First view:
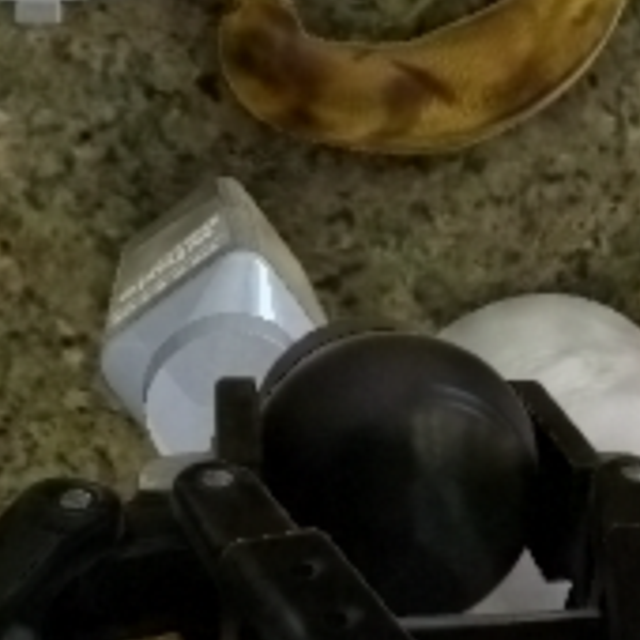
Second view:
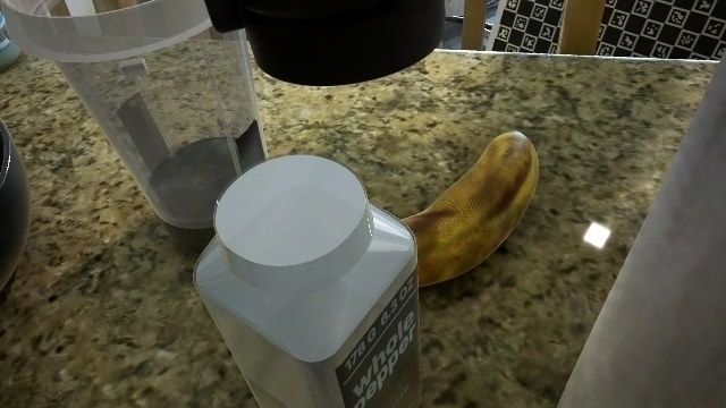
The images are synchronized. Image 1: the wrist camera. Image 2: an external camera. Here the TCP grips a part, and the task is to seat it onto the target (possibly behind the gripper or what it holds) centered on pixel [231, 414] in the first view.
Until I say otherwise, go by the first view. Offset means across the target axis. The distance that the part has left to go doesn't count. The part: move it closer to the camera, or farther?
Farther
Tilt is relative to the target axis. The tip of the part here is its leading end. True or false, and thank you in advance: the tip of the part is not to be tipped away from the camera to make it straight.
True
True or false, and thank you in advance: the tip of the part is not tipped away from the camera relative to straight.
False
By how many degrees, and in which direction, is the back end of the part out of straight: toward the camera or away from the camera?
6°, toward the camera
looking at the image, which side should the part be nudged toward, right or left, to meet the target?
left
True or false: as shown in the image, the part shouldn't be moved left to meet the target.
False
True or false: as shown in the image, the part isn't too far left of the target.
True
